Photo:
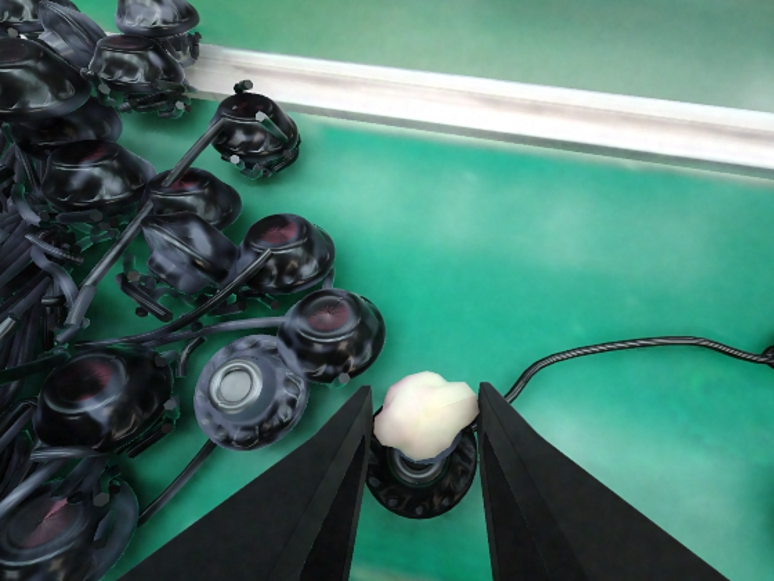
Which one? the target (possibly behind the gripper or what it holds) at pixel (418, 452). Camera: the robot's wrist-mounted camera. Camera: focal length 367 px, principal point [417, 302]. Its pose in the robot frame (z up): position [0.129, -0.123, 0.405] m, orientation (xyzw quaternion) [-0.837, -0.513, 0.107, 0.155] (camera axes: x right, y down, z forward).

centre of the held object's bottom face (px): [424, 421]
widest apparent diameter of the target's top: 64 px
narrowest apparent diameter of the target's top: 58 px
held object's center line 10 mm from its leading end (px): [424, 418]
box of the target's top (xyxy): [388, 421, 447, 484]
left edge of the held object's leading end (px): [385, 421]
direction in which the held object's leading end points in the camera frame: [0.02, 0.38, 0.93]
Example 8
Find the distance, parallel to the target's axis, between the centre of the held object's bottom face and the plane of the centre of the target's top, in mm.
Can't tell exactly when looking along the axis: about 0 to 7 mm. A look from the side would settle it.
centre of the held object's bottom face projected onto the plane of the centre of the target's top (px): [424, 421]
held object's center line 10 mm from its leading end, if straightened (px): [424, 419]
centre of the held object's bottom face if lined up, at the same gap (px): [418, 452]
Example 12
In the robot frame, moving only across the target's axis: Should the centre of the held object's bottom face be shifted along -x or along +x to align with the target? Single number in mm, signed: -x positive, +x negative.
-7
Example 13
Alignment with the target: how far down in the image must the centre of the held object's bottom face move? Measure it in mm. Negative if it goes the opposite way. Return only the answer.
9
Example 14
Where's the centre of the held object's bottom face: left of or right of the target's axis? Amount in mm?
2 mm right
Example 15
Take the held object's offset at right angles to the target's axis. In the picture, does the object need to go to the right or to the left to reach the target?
It needs to go to the left.
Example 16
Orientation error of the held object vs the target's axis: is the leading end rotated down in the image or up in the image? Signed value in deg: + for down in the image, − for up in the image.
0
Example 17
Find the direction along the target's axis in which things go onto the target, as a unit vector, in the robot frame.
[0.00, 0.00, -1.00]
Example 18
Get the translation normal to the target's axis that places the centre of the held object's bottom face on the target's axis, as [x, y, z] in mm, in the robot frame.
[7.2, -5.8, 0.0]
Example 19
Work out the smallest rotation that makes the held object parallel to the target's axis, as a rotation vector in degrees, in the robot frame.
[0, 1, 0]
